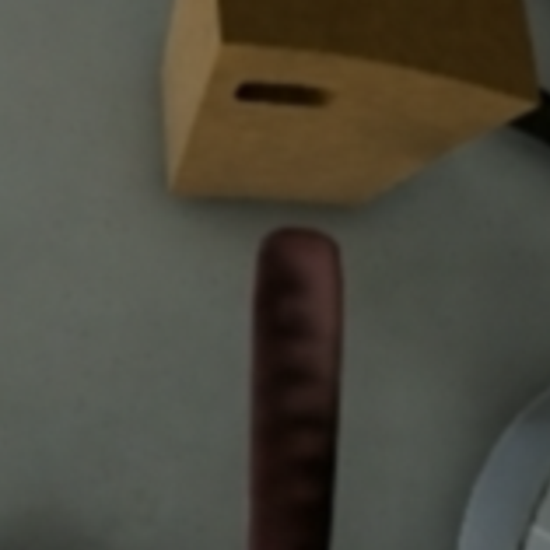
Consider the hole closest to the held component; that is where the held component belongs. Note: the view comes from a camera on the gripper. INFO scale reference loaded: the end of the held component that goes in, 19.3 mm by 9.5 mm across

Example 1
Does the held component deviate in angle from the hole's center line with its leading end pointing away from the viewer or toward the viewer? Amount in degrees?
toward, 4 degrees
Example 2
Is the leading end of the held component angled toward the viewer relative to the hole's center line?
yes
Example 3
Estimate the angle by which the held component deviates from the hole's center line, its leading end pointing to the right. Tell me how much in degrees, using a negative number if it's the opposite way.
1
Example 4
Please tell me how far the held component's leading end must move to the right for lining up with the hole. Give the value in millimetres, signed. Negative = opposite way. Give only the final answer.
-0.4
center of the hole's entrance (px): (285, 94)
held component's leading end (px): (296, 229)
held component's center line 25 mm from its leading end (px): (297, 341)
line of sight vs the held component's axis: 80 degrees
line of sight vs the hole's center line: 64 degrees
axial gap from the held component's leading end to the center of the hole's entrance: 33.2 mm
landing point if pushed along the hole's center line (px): (287, 95)
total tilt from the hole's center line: 4 degrees
